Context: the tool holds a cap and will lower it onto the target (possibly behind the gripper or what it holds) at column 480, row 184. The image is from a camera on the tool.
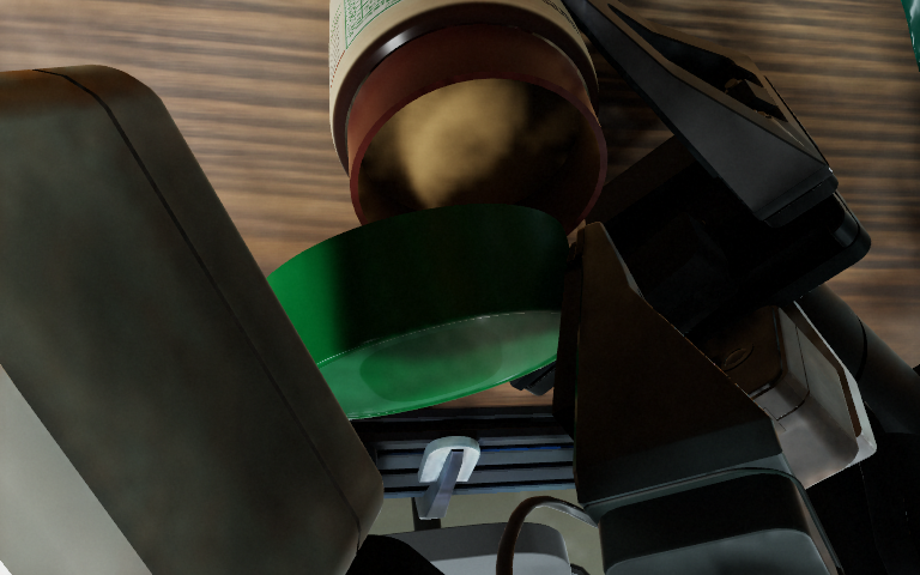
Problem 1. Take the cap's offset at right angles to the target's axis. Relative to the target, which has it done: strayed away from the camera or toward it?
away

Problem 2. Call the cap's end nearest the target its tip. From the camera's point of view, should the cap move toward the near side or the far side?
Toward the near side.

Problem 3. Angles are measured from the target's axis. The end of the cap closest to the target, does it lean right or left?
It leans left.

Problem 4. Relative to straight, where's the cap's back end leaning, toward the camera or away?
It's leaning away from the camera.

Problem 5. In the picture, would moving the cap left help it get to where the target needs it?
No

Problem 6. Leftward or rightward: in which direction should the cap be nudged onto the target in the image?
Rightward
